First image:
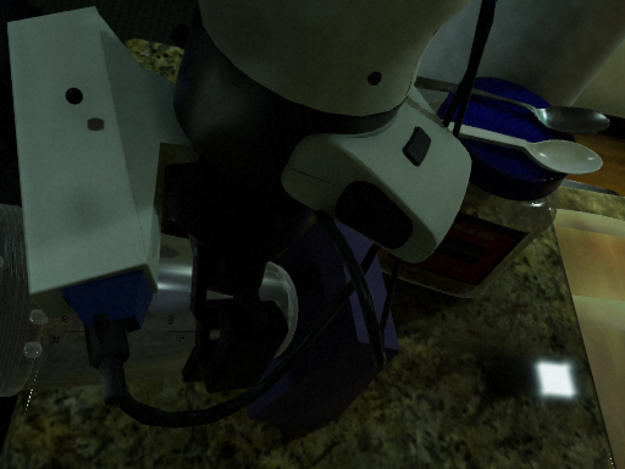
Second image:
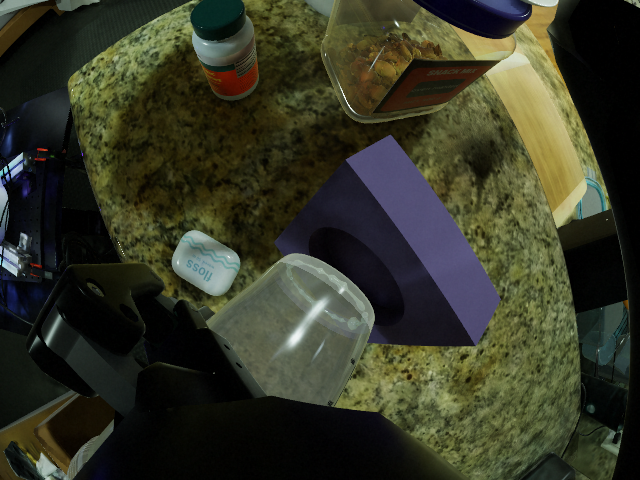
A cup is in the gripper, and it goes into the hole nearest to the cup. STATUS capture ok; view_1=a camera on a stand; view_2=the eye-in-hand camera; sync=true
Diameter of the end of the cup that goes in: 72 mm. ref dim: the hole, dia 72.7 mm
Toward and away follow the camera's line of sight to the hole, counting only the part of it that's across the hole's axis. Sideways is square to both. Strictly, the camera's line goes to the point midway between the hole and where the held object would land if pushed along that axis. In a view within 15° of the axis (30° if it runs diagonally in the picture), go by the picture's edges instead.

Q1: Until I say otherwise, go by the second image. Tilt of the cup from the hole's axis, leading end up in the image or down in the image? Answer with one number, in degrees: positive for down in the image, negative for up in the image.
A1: -10

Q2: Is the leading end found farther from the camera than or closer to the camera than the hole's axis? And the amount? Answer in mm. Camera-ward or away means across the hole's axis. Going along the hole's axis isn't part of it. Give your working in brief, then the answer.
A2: The second image: leading end at (329, 289), hole at (352, 280)
The first image: leading end at (271, 311), hole at (292, 309)
Let g be the gap along the axis, d the offset away from the second image's camera, and s the offset downward in the second image
s ≈ -5.1 mm
In the second image it looks 13.8 mm out along the axis: 0.89 g + 0.46 d + 0.01 s = 13.8
In the first image it looks 5.1 mm across the axis (down is positive): 0.73 d + 0.68 s = 5.1
Solving: g = 9.5 mm, d = 11.7 mm
Answer: 11.7 mm farther

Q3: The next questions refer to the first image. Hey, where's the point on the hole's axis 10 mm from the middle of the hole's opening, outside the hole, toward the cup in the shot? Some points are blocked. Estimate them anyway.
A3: (280, 306)

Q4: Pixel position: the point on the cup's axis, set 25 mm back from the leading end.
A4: (241, 310)

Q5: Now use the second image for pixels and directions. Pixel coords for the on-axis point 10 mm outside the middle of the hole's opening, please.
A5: (340, 291)

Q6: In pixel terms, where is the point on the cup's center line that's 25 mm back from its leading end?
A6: (305, 321)

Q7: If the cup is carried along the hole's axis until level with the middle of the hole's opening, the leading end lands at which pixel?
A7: (340, 280)

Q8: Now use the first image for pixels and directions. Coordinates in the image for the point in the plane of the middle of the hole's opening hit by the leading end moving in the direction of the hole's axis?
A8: (282, 314)
